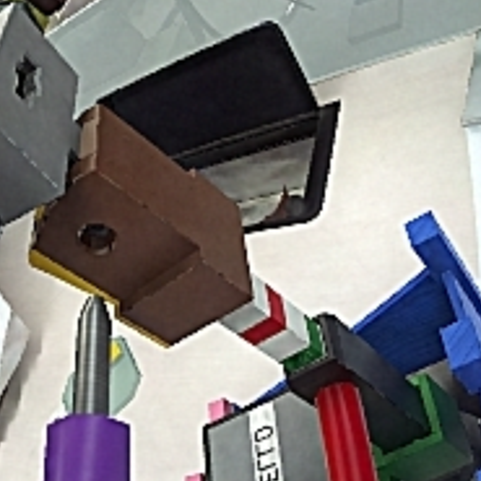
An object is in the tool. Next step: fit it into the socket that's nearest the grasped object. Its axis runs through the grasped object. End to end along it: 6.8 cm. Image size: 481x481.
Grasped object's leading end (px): x=95, y=298
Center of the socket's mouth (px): x=96, y=239
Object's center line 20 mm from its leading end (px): x=91, y=383
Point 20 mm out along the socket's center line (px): x=92, y=313
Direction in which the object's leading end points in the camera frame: [0.01, -0.78, 0.63]
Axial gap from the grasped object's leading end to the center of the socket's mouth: 10.9 mm
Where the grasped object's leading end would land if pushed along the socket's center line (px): x=97, y=260
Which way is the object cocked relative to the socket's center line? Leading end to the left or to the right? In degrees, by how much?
0°
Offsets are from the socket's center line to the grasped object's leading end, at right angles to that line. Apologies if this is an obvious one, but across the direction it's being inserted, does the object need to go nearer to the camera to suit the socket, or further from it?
nearer
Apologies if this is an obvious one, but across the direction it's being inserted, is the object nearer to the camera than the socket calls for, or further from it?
further
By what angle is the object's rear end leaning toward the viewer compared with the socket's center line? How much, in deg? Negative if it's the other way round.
-4
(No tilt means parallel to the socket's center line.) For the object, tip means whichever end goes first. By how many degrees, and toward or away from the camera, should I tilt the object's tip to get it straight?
4 degrees, away from the camera.
